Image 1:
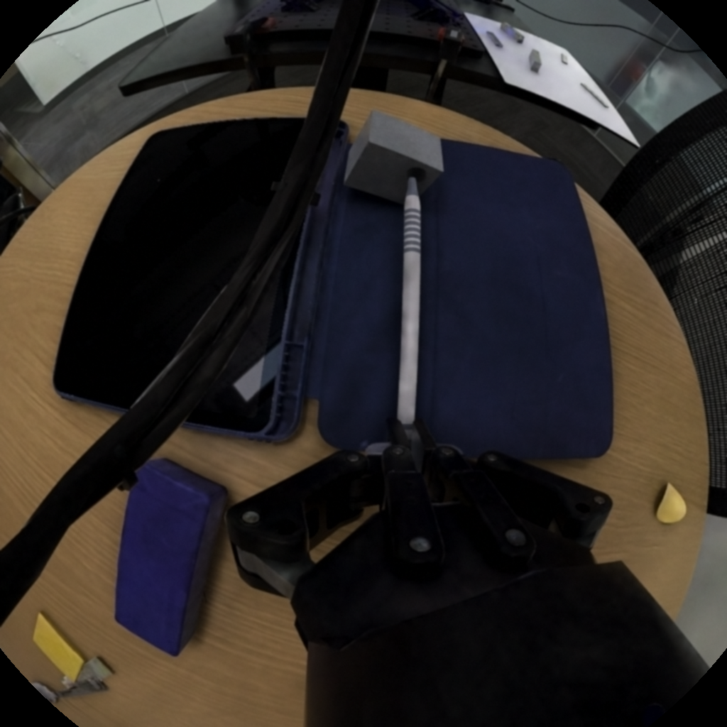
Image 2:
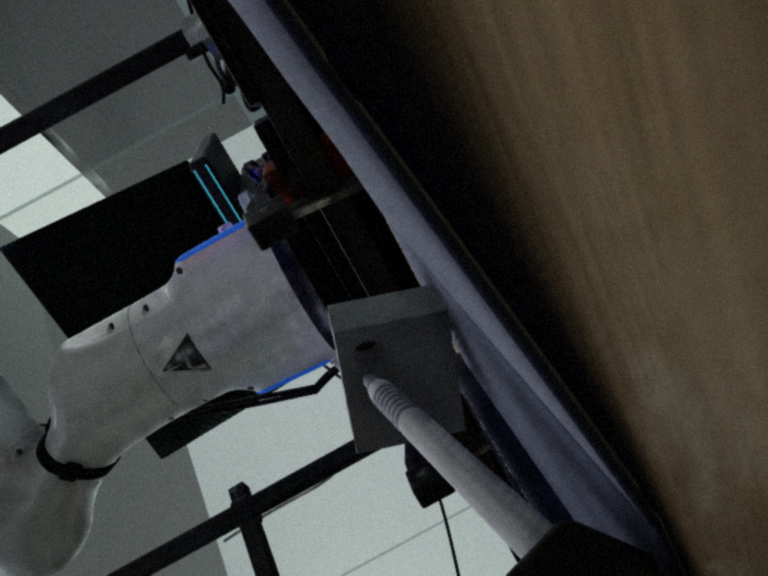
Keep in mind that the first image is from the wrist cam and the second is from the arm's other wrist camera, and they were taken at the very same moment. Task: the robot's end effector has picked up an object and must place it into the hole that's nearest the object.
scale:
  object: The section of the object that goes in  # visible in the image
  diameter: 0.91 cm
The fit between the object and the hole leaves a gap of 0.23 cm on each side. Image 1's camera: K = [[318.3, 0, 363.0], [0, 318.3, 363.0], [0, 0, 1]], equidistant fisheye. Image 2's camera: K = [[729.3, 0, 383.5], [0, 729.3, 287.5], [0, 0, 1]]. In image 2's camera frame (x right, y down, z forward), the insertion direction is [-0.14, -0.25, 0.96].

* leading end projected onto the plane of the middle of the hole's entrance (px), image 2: (365, 371)
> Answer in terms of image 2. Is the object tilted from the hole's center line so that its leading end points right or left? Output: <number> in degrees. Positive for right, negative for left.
-10
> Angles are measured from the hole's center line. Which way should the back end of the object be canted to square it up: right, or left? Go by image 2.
It should be canted left.
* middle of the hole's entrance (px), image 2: (370, 358)
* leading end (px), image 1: (412, 178)
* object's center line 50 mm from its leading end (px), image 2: (411, 421)
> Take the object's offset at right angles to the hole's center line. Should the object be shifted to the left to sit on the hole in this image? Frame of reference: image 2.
No
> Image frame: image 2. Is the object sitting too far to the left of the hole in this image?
Yes
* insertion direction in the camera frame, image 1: [0.08, -0.98, 0.20]
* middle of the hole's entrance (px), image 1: (416, 175)
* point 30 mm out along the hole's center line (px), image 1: (416, 210)
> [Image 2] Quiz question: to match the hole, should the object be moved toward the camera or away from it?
Toward it
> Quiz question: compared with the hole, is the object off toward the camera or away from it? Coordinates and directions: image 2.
Away from it
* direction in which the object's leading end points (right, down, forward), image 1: [0.05, -1.00, 0.02]
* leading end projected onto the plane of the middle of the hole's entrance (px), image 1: (412, 169)
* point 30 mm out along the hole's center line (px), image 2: (381, 390)
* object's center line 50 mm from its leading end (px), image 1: (412, 253)
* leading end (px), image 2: (368, 379)
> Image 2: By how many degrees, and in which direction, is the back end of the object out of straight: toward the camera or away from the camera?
4°, toward the camera
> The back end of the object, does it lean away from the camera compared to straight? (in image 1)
Yes
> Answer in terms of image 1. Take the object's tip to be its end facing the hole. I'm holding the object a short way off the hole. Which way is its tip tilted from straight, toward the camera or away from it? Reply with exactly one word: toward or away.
toward
